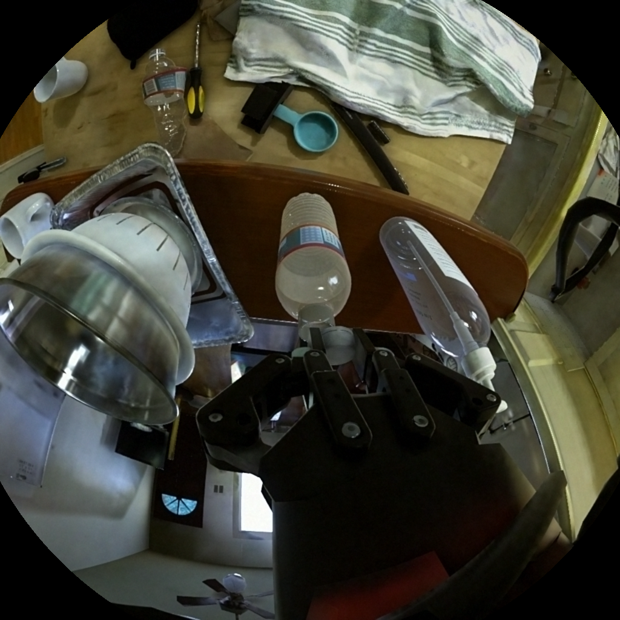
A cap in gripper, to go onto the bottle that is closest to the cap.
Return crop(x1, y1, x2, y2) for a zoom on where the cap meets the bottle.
crop(280, 300, 390, 410)
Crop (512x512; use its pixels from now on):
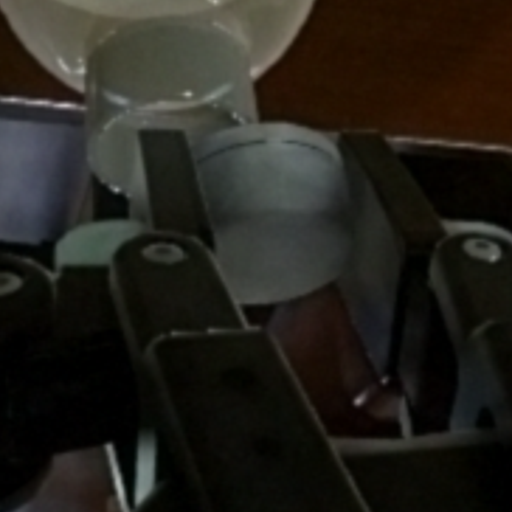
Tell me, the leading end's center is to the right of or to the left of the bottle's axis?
Right
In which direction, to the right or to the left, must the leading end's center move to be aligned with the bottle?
Left
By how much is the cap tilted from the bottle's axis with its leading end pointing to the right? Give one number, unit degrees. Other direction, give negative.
-1
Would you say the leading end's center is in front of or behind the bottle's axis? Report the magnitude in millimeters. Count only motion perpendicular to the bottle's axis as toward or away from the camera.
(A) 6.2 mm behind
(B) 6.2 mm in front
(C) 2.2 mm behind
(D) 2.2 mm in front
A
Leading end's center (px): [255, 177]
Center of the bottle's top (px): [173, 151]
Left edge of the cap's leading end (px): [168, 187]
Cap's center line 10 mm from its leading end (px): [264, 231]
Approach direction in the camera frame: [-0.04, -0.72, 0.69]
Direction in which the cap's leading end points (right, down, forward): [-0.06, -0.71, 0.70]
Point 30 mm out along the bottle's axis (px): [187, 327]
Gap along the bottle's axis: 1.8 mm
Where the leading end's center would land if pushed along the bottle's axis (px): [254, 167]
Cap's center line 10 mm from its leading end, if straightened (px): [263, 231]
